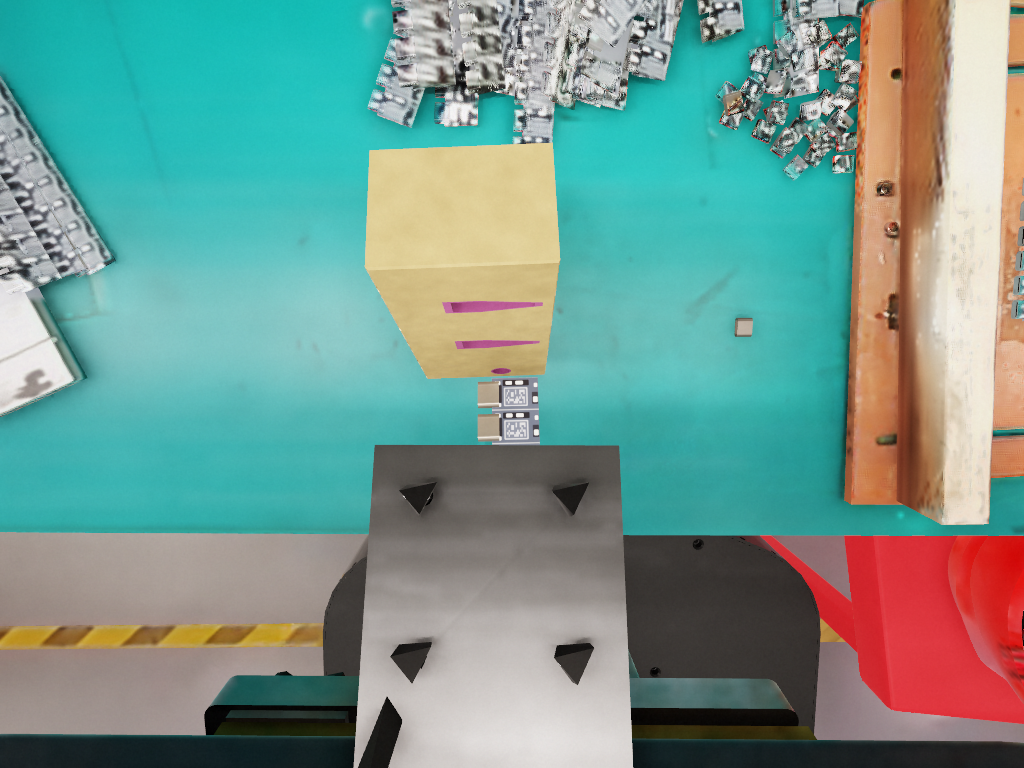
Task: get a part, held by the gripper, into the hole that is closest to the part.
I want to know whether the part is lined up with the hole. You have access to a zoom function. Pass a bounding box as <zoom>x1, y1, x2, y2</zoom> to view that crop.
<zoom>420, 330, 570, 480</zoom>
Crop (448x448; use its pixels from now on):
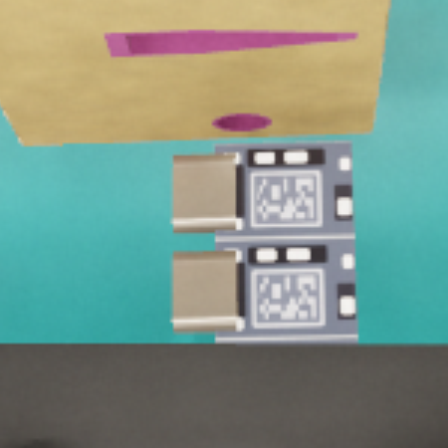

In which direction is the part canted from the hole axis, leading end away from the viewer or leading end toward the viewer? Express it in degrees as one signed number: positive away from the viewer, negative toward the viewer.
0

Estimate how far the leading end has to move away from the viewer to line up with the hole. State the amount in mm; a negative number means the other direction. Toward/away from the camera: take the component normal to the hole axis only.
-1.7

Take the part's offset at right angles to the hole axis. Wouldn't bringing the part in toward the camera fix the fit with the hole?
Yes

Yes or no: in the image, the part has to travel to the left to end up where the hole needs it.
Yes

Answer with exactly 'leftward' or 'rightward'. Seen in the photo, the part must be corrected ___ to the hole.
leftward

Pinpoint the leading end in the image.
(262, 143)

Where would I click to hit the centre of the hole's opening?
(232, 40)

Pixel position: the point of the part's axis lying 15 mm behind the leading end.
(266, 277)

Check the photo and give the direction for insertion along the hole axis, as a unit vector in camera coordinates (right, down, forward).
[-0.03, -0.96, 0.28]

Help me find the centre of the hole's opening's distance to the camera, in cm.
18.8 cm

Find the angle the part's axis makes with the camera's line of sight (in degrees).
73 deg

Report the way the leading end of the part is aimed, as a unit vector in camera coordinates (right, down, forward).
[-0.03, -0.96, 0.28]

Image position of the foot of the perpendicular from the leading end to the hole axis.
(235, 140)

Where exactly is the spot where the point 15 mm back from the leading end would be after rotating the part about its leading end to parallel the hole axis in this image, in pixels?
(267, 277)

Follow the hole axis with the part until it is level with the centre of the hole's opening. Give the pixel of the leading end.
(259, 45)
